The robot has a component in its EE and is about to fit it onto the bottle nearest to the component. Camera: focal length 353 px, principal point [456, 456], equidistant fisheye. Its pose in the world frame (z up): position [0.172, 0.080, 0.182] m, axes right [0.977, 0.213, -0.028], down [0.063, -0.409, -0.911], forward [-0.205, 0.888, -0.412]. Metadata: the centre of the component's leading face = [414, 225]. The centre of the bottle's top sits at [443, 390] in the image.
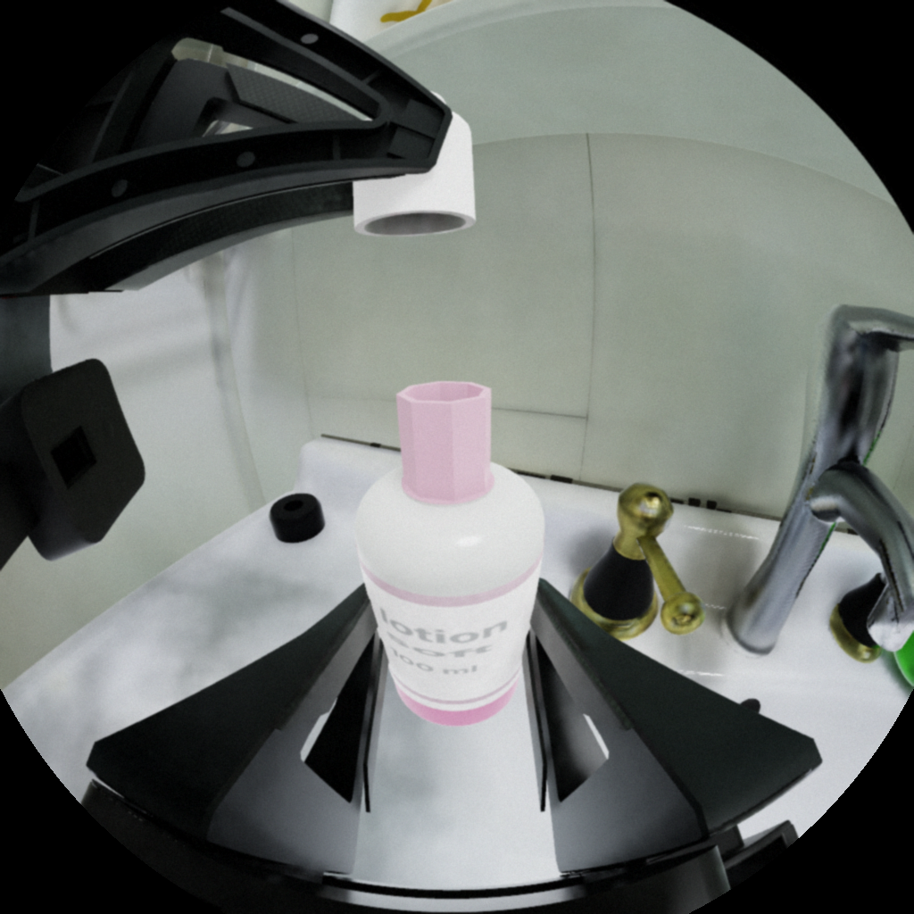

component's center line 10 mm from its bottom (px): [413, 180]
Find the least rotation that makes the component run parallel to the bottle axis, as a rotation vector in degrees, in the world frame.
[-1, 0, 0]
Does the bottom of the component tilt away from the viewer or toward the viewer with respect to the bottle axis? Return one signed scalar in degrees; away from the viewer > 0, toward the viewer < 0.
+1
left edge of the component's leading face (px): [355, 231]
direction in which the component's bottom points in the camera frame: [0.04, 0.90, 0.43]
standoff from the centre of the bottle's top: 33.5 mm
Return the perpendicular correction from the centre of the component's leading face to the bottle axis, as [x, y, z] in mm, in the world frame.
[5.6, -3.8, 0.0]
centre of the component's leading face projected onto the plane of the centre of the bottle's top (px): [422, 386]
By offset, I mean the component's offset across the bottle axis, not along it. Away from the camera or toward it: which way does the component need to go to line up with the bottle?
toward
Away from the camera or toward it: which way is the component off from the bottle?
away
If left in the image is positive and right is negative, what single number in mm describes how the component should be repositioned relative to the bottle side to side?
-4.3 mm
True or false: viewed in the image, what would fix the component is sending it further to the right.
True
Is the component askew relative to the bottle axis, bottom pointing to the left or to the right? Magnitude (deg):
right, 1°
